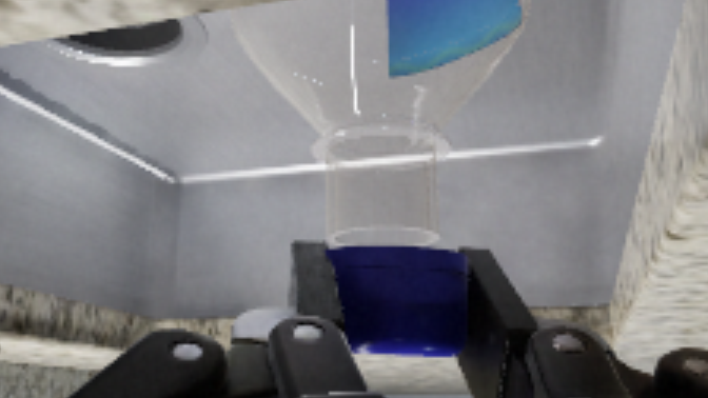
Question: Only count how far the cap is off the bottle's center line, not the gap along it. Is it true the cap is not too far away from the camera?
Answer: Yes
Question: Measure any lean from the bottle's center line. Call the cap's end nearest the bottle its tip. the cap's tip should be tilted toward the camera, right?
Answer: no
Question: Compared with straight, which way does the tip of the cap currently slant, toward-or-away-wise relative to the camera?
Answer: Toward the camera
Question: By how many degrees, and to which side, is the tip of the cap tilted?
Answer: 2.2° to the right
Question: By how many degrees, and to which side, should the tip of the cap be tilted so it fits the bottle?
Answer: 2.2° to the left
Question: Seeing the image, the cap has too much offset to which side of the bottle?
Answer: The right
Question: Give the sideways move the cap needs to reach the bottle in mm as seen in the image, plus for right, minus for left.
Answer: -2 mm
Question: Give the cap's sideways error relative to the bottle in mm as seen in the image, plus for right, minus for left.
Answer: +2 mm
